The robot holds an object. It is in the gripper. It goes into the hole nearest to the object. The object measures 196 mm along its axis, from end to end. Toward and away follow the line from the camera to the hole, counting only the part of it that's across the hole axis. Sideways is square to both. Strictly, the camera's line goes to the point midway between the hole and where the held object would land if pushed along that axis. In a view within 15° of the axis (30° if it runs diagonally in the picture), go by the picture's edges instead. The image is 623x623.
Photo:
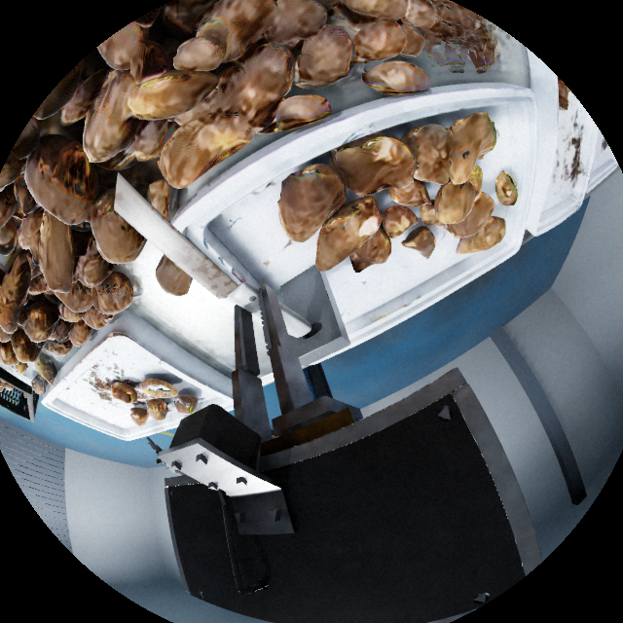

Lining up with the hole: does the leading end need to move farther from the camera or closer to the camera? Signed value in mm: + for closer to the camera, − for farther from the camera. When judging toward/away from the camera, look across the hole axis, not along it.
1.0
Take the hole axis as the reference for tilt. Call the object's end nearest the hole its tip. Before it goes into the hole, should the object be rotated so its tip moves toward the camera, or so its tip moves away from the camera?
It should be rotated so its tip moves toward the camera.
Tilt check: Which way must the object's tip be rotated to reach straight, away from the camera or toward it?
The tip must be rotated 9° toward the camera.
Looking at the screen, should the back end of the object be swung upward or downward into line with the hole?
upward
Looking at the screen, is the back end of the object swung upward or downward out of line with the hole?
downward
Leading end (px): (305, 331)
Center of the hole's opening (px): (312, 330)
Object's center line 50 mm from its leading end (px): (276, 314)
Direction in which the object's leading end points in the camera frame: [0.44, 0.35, 0.82]
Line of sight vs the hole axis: 40°
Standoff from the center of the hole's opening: 4.9 mm
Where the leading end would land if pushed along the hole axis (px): (308, 333)
